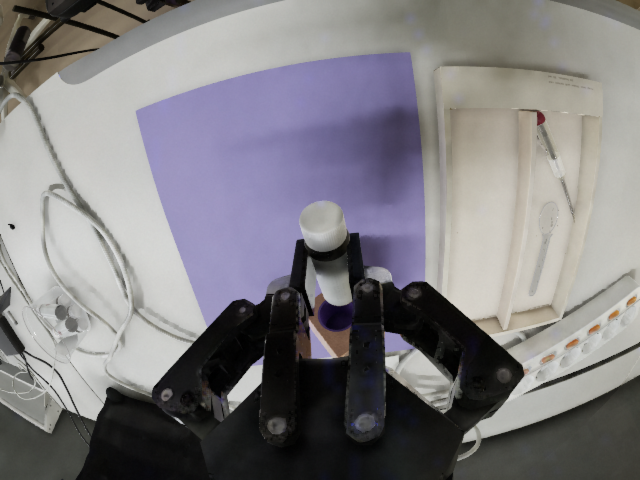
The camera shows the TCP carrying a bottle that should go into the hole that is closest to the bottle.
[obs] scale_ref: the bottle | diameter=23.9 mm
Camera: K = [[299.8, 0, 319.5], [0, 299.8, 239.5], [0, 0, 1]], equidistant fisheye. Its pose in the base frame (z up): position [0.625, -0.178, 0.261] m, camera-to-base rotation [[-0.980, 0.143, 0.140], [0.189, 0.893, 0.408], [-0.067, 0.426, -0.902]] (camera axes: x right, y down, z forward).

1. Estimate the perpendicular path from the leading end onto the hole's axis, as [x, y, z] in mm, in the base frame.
[5.9, 0.5, 1.5]
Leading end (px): (340, 291)
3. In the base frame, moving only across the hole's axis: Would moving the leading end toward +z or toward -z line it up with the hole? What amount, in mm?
+z, 1.5 mm
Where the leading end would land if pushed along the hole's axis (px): (345, 310)
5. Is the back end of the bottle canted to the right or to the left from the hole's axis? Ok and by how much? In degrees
Left, 1 degree
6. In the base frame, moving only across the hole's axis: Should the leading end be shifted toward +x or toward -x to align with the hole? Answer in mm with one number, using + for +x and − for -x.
5.9
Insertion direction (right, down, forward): [0.17, 0.63, 0.76]
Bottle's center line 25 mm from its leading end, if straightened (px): (335, 271)
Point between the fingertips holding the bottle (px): (330, 249)
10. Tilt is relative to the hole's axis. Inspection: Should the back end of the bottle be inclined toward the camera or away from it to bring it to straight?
The back end should be inclined 3° away from the camera.
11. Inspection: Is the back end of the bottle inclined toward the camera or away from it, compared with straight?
The back end is inclined 3° toward the camera.
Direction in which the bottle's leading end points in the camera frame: [0.17, 0.59, 0.79]
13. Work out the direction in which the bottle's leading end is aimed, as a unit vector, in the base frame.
[0.03, 0.88, -0.48]
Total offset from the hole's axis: 6.1 mm
